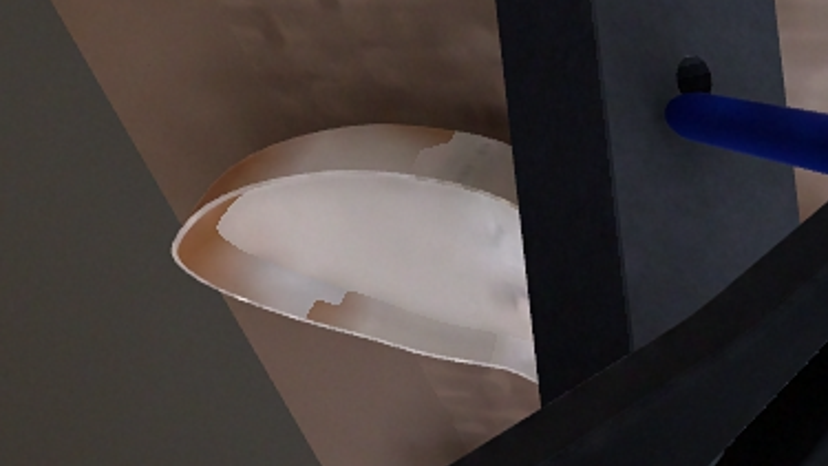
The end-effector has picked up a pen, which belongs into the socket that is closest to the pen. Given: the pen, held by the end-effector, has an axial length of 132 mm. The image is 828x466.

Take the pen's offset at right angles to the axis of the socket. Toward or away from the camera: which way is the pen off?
Toward the camera
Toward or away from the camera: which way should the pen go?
Away from the camera
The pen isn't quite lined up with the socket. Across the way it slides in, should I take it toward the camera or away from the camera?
away
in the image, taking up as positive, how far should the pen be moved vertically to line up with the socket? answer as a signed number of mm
+5.2 mm
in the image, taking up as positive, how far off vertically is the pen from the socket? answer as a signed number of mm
-5.2 mm
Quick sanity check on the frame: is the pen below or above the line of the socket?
Below
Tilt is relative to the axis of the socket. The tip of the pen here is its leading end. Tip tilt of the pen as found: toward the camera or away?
As found, the tip is tilted 13° away from the camera.
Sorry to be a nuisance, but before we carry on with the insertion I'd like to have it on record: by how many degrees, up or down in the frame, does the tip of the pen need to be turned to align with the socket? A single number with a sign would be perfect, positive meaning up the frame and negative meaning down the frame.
-11°
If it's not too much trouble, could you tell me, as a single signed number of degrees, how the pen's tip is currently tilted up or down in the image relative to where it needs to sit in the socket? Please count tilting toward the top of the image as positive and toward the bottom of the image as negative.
+11°
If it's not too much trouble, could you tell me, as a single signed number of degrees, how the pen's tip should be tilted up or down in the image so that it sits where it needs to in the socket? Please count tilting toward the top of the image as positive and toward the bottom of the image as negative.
-11°
